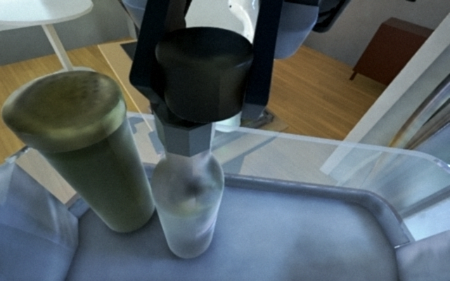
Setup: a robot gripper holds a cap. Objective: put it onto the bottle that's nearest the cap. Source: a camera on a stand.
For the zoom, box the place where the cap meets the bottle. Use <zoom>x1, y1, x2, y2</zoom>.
<zoom>90, 0, 290, 200</zoom>
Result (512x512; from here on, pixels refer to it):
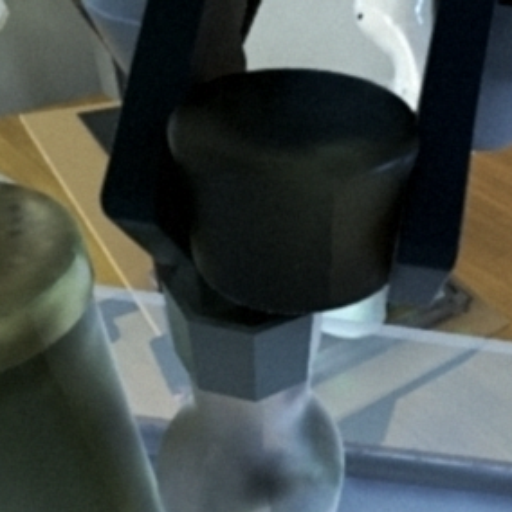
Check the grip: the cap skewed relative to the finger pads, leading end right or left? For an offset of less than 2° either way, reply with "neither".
neither
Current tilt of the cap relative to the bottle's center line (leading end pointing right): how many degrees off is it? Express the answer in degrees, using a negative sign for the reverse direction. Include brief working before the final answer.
Leading end at (300, 246)
20 mm back along its center line: (299, 109)
If it were straight, that would be at (309, 111)
The difference has a component of 10.1 px left
At about 8.35 px/mm, that's 10.1 / 8.35 = 1.2 mm
Its tail end leans asin(1.2 / 20) = 3° that way, so its leading end points right
Final answer: +3
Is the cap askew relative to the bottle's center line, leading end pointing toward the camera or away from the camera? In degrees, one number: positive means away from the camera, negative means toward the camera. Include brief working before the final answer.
If it were straight, the cap would be seen about 53° from end-on
It's seen about 53° from end-on
Its tail end leans 53 - 53 = 0°
Final answer: 0
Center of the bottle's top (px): (247, 275)
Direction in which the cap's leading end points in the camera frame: [-0.06, 0.66, 0.75]
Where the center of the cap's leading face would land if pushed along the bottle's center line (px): (298, 279)
